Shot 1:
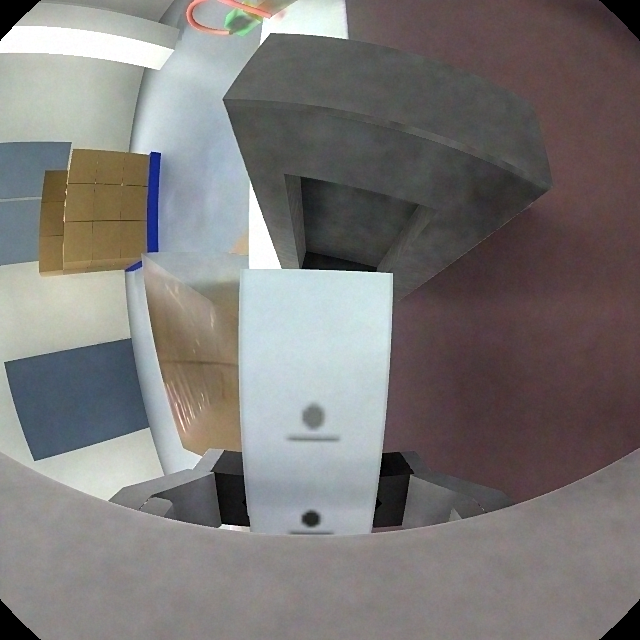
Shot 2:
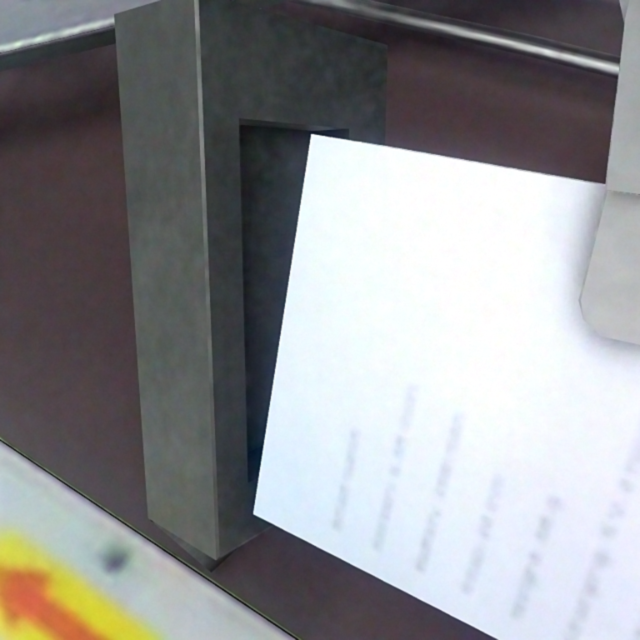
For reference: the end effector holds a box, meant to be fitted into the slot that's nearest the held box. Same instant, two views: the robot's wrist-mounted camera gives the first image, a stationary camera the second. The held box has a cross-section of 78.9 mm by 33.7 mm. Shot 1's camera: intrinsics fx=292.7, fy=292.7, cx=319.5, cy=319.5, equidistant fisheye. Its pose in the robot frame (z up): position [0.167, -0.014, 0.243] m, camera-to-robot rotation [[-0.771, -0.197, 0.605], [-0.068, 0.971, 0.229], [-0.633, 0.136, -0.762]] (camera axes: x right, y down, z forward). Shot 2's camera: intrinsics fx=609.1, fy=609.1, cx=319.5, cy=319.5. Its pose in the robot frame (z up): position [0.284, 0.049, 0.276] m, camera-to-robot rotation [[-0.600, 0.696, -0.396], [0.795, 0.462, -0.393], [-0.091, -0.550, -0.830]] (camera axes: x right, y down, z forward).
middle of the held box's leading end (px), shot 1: (314,284)
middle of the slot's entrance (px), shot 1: (345,251)
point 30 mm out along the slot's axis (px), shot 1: (326,334)
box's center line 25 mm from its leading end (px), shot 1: (312,355)
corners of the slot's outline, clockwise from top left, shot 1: (283,173), (438,210), (372,290), (300,273)
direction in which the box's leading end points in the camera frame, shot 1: [0.03, -1.00, -0.04]
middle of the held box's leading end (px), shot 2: (321,326)
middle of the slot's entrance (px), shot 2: (299,301)
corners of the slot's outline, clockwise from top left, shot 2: (238,118), (349,128), (344,434), (247,483)
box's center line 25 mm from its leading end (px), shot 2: (427,361)
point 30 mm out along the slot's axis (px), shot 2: (405,320)
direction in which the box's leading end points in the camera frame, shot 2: [-0.86, -0.28, 0.43]
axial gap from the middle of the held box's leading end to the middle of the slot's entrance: 13.5 mm
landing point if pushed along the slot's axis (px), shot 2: (277,316)
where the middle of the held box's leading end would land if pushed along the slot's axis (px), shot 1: (323,249)

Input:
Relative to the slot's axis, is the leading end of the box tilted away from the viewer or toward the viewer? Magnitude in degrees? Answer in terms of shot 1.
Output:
toward, 10 degrees

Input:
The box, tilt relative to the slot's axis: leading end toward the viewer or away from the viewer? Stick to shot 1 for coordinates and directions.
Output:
toward

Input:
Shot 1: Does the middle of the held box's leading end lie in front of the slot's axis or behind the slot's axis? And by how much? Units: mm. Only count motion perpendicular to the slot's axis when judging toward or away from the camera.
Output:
behind, 2.7 mm

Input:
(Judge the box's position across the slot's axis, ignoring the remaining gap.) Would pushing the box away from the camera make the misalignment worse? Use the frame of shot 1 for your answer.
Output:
Yes

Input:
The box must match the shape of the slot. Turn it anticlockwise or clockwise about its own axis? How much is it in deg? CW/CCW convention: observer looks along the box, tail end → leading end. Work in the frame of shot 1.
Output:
anticlockwise, 2 degrees

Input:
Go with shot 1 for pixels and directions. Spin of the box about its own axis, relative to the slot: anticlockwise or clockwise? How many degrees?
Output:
clockwise, 2 degrees

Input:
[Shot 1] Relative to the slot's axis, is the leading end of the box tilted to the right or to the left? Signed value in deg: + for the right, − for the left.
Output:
-11
